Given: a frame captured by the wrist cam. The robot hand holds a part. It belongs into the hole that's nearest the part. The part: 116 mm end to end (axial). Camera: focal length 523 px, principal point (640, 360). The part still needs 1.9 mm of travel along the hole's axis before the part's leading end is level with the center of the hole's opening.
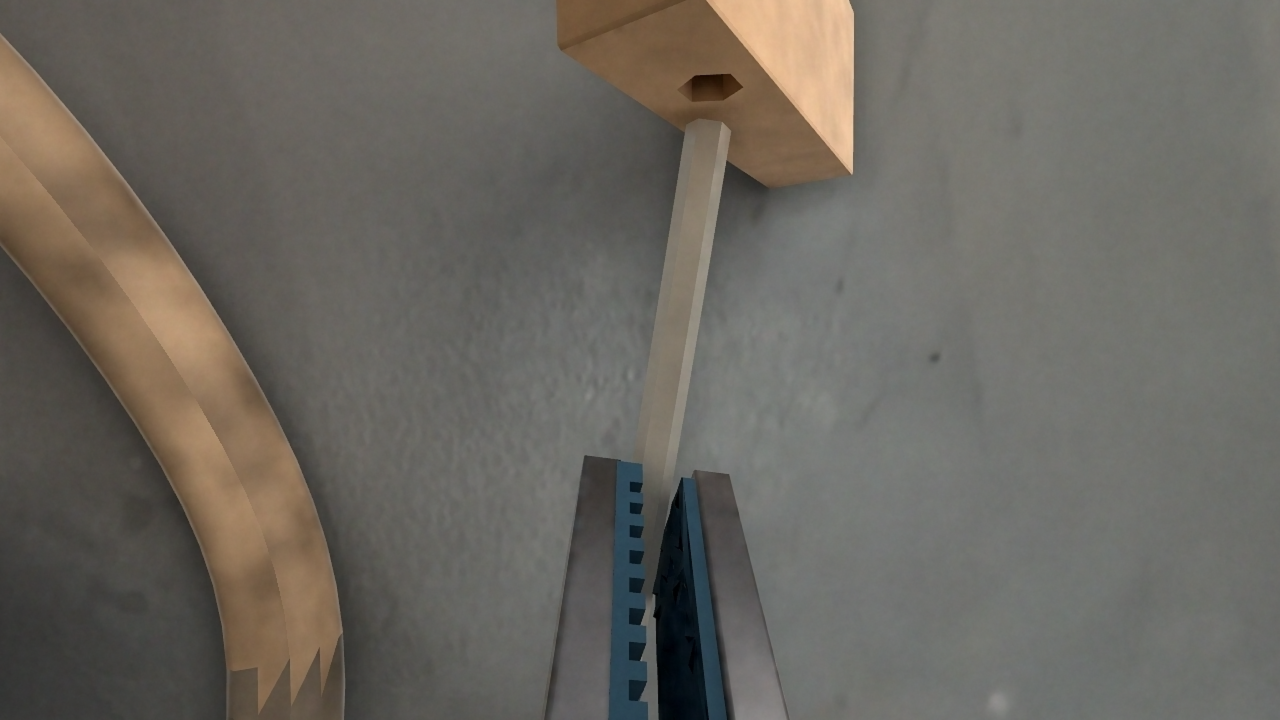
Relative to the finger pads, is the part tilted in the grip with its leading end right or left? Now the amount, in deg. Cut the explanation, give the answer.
0°
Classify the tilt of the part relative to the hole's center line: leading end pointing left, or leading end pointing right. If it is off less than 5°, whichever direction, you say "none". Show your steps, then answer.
Leading end at (708, 127)
50 mm back along its center line: (660, 434)
If it were straight, that would be at (711, 439)
The difference has a component of 50.9 px left
At about 6.07 px/mm, that's 50.9 / 6.07 = 8.4 mm
Its tail end leans asin(8.4 / 50) = 10° that way, so its leading end points right
So: Right
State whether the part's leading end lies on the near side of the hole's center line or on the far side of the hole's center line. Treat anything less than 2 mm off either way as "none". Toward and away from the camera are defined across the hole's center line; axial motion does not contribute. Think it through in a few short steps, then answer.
Leading end at (708, 127), hole at (710, 88)
Gap along the axis ≈ 1.9 mm
Pushed straight in, it lands at (708, 115)
Its miss has a component of 26.5 px to the far side
Scale that way ≈ 2.89 px/mm
Offset = 26.5 / 2.89 = 9.2 mm
So: Far side
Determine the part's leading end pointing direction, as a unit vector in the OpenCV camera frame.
[0.15, -0.99, -0.08]
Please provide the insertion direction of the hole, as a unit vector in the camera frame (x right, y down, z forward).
[-0.01, -1.00, -0.05]
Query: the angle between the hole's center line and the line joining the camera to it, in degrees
66
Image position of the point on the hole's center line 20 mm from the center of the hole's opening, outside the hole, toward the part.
(711, 232)
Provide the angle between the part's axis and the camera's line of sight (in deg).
70
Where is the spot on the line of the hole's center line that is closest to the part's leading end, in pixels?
(710, 102)
